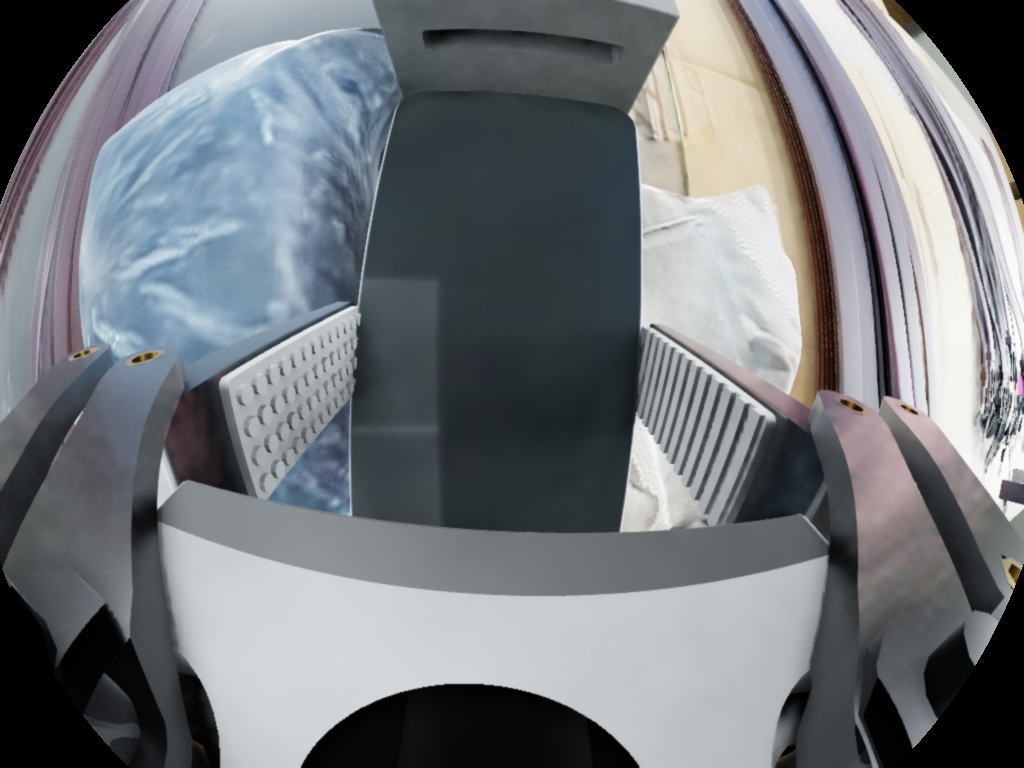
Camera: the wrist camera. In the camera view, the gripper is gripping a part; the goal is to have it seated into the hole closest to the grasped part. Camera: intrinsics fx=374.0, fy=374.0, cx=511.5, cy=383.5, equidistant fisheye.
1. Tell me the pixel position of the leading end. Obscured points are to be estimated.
(517, 99)
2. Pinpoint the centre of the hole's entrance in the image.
(523, 42)
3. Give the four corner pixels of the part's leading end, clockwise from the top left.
(411, 89), (624, 106), (617, 121), (416, 105)
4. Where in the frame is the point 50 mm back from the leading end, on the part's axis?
(505, 236)
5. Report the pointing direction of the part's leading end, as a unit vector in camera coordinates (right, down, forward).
[0.07, -1.00, -0.02]
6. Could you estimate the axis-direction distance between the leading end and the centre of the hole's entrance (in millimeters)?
40 mm
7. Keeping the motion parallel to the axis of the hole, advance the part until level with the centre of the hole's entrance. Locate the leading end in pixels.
(524, 29)
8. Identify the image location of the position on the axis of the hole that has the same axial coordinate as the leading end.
(516, 112)
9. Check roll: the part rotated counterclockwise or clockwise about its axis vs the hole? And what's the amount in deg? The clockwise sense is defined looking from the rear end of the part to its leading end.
0 degrees
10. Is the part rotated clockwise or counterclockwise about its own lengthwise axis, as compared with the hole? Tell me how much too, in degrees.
0 degrees
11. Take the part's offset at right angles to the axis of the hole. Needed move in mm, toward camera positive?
-7 mm
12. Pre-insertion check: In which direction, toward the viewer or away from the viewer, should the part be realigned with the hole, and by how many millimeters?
Away from the viewer, 7 mm
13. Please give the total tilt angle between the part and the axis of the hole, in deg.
0 degrees
